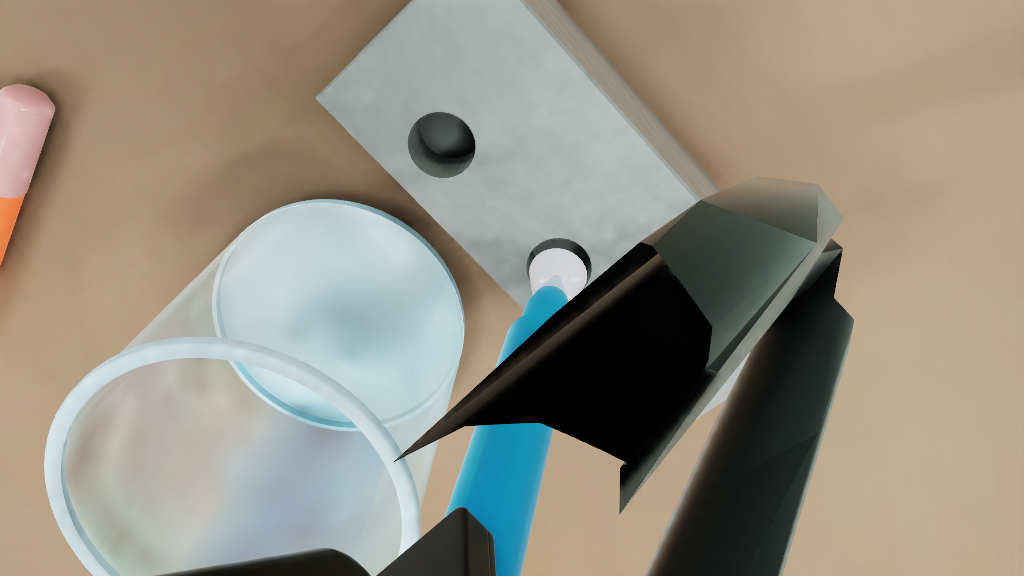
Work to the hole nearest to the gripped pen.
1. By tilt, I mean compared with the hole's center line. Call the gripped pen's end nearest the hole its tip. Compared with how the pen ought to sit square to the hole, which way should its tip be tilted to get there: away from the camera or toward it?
Away from the camera
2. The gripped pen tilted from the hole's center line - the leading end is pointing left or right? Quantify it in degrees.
4° right
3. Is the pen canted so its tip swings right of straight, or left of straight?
Right
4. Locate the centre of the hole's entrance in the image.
[558, 268]
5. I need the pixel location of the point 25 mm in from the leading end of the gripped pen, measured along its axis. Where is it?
[545, 319]
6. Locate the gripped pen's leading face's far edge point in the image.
[556, 294]
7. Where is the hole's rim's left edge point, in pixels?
[526, 264]
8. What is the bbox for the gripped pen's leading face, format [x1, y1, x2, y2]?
[532, 246, 585, 294]
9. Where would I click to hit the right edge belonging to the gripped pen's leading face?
[585, 275]
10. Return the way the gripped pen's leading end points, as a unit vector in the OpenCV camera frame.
[0.17, -0.48, 0.86]
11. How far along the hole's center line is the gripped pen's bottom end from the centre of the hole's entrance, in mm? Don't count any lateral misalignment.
2.2 mm
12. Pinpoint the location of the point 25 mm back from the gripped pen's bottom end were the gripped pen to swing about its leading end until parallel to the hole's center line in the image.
[553, 314]
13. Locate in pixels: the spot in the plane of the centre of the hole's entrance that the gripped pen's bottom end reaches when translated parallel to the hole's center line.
[559, 267]
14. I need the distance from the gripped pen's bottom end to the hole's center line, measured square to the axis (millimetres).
0.3
